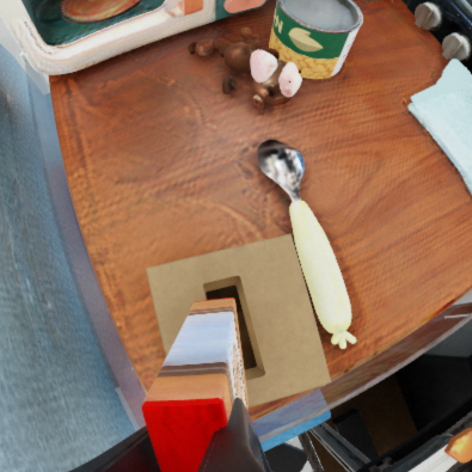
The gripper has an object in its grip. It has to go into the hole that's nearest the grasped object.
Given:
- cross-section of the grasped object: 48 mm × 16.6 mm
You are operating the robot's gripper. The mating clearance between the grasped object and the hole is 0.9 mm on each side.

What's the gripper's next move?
Swing the object's tail end 4.2 degrees right and 20.8 degrees up in the image, pivoting on its leading end. Roll it 7.2 degrees counterclockwise, as seen from its tail end. Shift the object 6 mm right and 10 mm up in the image. Then push it straight in.
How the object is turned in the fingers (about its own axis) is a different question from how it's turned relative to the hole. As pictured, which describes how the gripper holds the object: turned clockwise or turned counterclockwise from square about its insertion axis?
It's held turned clockwise from square.
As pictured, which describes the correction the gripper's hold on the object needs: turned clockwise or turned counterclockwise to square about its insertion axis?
It needs to be turned counterclockwise.
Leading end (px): (222, 353)
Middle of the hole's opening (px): (233, 330)
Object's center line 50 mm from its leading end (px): (210, 425)
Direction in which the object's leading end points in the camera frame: [0.02, -0.15, 0.99]
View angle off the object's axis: 25.4 degrees
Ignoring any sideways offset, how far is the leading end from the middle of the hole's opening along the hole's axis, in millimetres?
Can't tell exactly when looking along the axis: roughly 13 to 30 mm. A look from the side would help.
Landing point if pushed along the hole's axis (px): (221, 350)
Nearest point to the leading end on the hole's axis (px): (235, 330)
